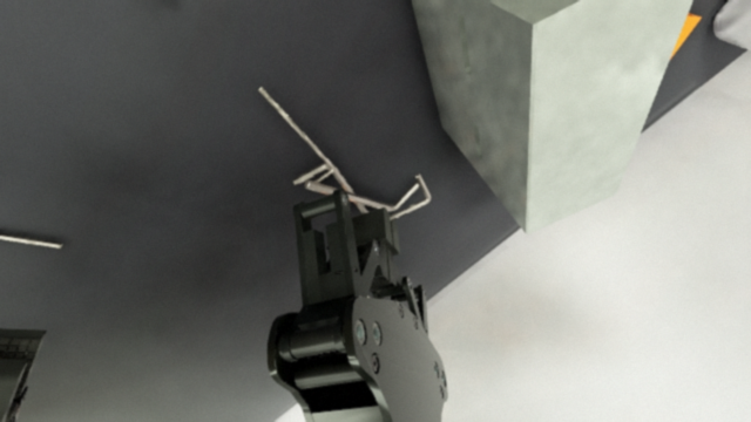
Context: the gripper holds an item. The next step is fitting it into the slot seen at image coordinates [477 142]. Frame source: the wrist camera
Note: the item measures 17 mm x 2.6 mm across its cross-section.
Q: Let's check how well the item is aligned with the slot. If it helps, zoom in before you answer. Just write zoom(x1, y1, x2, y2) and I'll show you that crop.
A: zoom(350, 90, 530, 270)
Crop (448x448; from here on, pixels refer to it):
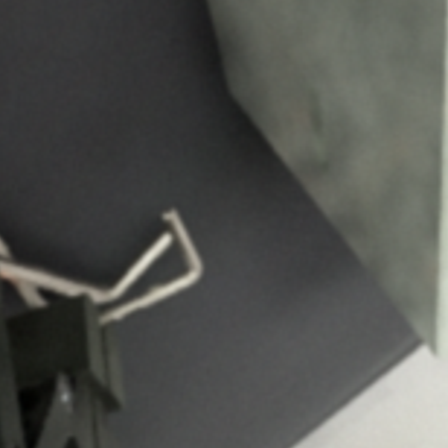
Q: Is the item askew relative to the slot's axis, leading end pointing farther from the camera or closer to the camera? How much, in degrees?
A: closer, 5 deg
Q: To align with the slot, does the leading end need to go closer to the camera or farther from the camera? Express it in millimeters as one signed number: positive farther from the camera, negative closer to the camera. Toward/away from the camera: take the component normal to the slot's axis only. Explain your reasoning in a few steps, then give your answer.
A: Leading end at [190, 241], slot at [317, 129]
Gap along the axis ≈ 24.4 mm
Pushed straight in, it lands at [317, 179]
Its miss has a component of 21.0 px farther from the camera
Scale that way ≈ 1.72 px/mm
Offset = 21.0 / 1.72 = 12.2 mm
=> -12.2
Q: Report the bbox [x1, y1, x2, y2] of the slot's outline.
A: [304, 76, 329, 177]
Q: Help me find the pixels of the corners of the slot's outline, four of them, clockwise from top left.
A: [304, 76], [318, 91], [329, 177], [316, 162]
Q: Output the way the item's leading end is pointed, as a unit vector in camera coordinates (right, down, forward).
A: [0.88, -0.43, -0.18]
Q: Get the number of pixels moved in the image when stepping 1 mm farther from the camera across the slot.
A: 1.9
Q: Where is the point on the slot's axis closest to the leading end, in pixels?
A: [177, 198]
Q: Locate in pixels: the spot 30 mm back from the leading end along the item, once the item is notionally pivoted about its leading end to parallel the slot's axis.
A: [38, 315]
